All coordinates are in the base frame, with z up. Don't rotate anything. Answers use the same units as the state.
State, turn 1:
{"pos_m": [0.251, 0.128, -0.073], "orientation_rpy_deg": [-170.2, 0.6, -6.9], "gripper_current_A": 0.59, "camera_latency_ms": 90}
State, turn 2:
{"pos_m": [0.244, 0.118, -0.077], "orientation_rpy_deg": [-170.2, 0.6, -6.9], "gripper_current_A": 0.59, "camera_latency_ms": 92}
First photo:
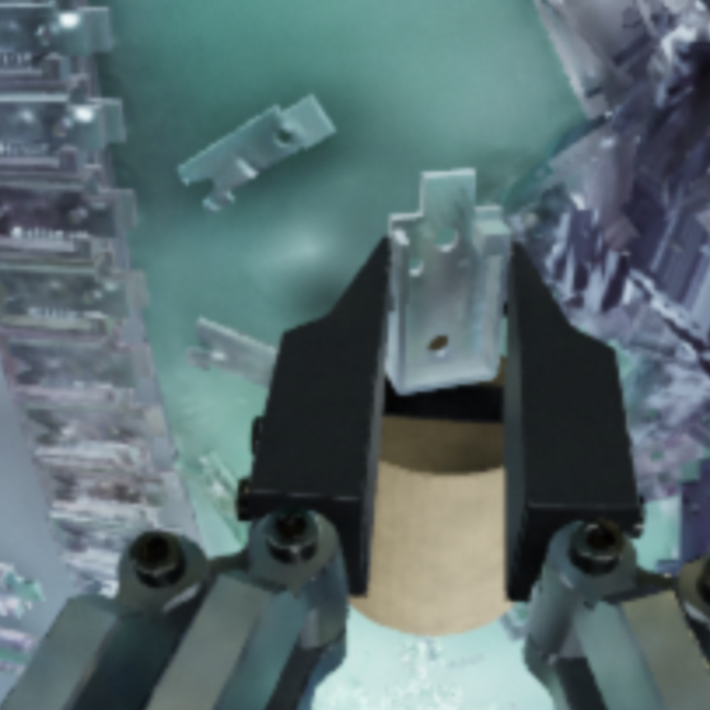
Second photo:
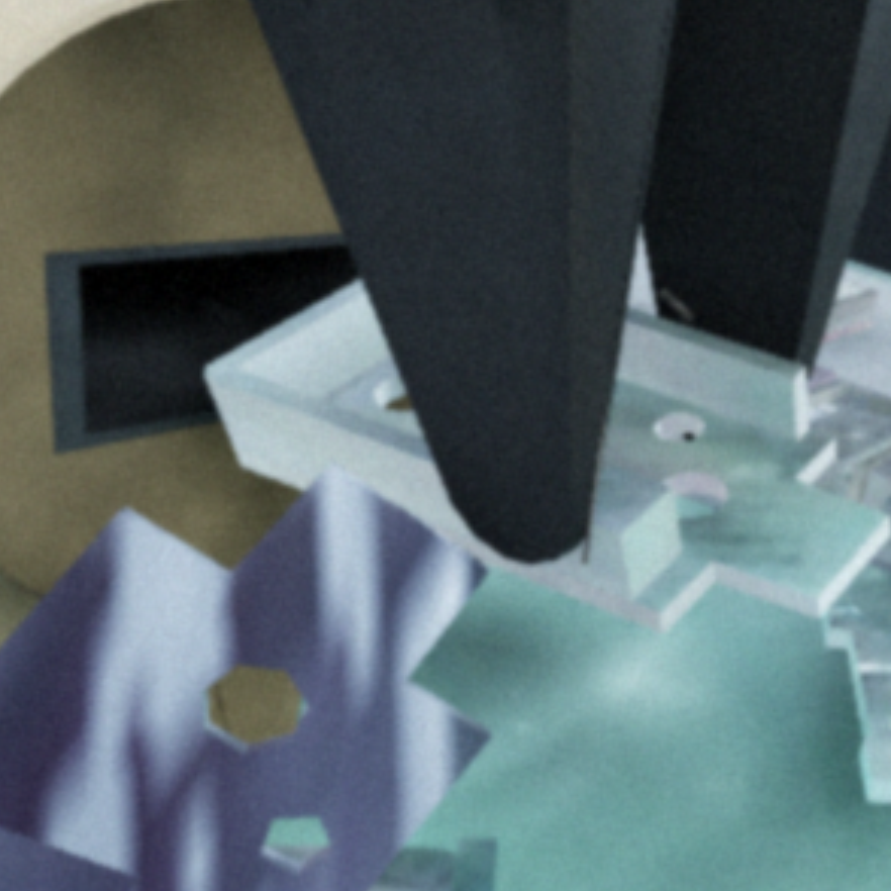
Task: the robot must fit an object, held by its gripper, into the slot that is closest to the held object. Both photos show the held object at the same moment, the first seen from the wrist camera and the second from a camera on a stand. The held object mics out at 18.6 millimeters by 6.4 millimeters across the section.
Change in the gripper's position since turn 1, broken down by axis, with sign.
[-0.007, -0.010, -0.004]
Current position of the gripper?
[0.244, 0.118, -0.077]
